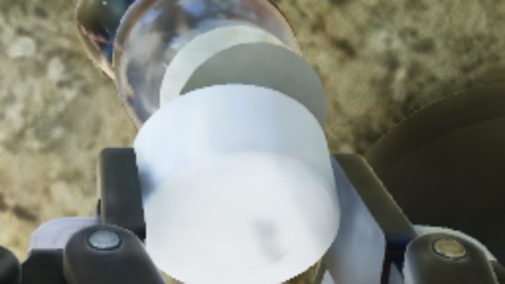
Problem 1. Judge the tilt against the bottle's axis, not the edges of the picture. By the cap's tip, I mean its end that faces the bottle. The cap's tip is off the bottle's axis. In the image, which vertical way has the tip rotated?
Up
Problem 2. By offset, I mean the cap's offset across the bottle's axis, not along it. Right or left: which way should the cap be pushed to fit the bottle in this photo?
It should be pushed to the right.
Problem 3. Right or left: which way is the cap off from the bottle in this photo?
It's off to the left.
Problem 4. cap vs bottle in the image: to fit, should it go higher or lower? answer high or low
high
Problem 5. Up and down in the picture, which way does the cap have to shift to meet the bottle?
Up
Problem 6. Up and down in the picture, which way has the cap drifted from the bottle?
Down
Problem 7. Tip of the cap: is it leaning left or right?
Right.
